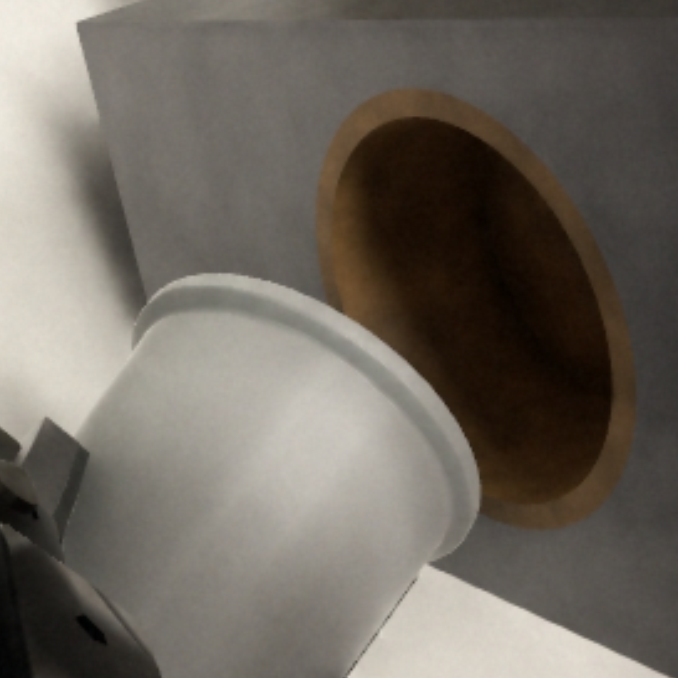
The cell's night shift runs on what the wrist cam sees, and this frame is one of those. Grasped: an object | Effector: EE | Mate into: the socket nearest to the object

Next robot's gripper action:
Swing the object's tail end 24° up in the image and 7° farther from the camera, pivoting on its leading end. Move the object 0.0033 m up in the image and 0.0128 m closer to the camera. Then guide it straight in.
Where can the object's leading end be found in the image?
(304,419)
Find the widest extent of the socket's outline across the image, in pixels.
414 px
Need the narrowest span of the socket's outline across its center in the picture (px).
239 px
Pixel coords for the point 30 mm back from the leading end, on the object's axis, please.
(167,609)
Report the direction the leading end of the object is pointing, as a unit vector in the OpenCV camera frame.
[0.54, -0.69, 0.48]
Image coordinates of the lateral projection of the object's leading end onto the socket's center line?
(340,370)
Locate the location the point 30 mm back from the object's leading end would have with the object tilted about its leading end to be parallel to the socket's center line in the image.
(89,521)
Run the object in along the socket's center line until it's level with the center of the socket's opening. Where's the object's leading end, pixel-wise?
(415,366)
